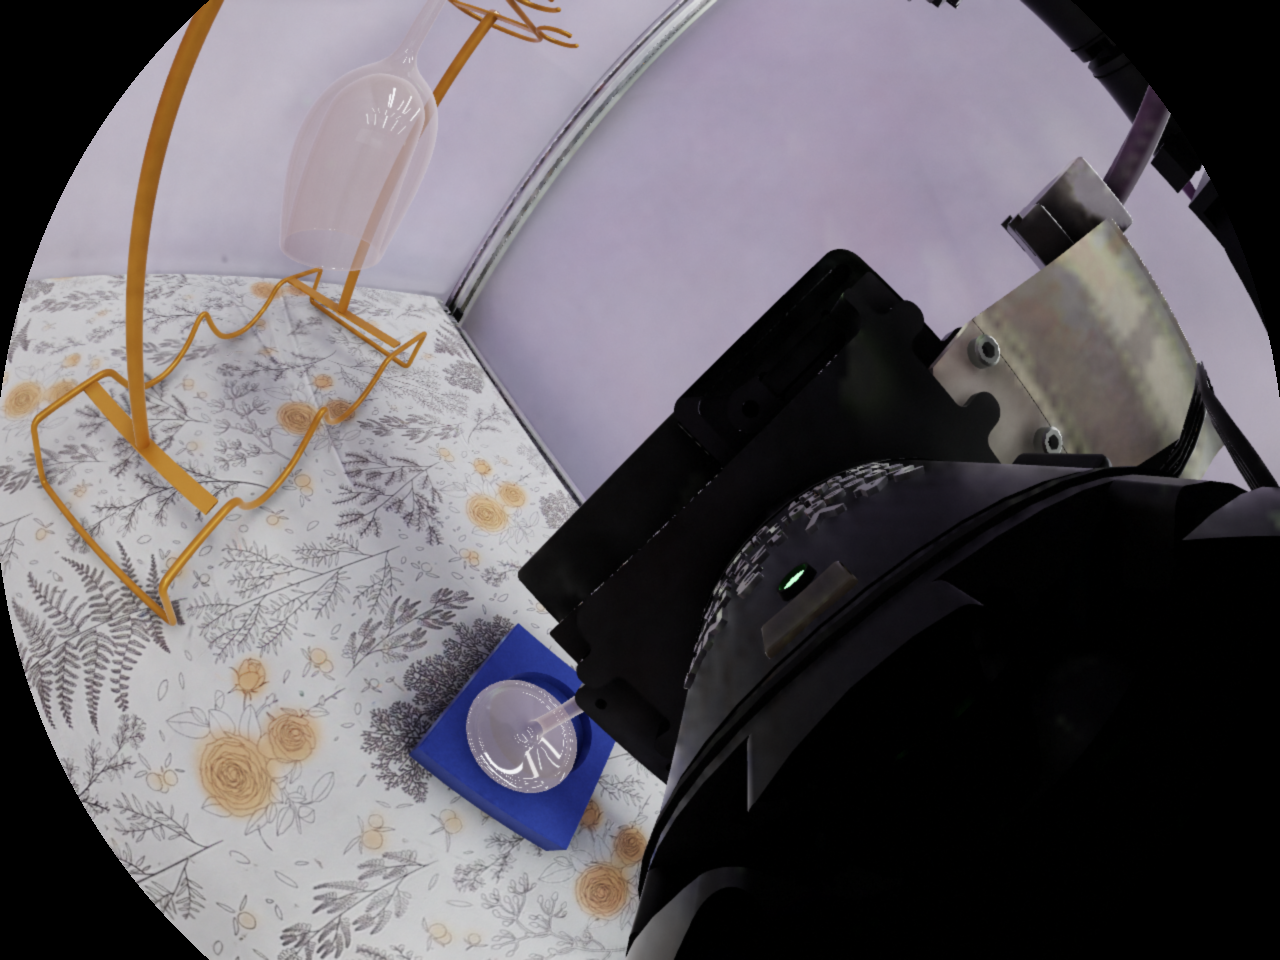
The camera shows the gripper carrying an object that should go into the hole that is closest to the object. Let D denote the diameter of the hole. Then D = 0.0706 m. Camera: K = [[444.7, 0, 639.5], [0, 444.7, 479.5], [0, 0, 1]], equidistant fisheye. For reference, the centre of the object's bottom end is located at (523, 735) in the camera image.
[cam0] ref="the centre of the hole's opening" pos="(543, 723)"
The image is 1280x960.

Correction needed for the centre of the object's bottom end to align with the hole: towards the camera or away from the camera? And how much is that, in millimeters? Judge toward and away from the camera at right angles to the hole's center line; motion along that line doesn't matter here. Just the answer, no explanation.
Away, 20 mm

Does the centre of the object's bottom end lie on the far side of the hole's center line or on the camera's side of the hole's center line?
Camera's side

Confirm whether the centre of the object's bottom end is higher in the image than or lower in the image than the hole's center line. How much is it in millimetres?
Lower, 1 mm
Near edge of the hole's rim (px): (498, 746)
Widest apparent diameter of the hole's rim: 113 px
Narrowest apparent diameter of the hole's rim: 93 px
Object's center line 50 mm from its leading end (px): (566, 711)
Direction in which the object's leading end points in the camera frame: [-0.61, 0.64, 0.46]
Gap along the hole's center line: 6 mm
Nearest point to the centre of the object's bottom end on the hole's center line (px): (547, 721)
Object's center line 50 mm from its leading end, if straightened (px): (566, 712)
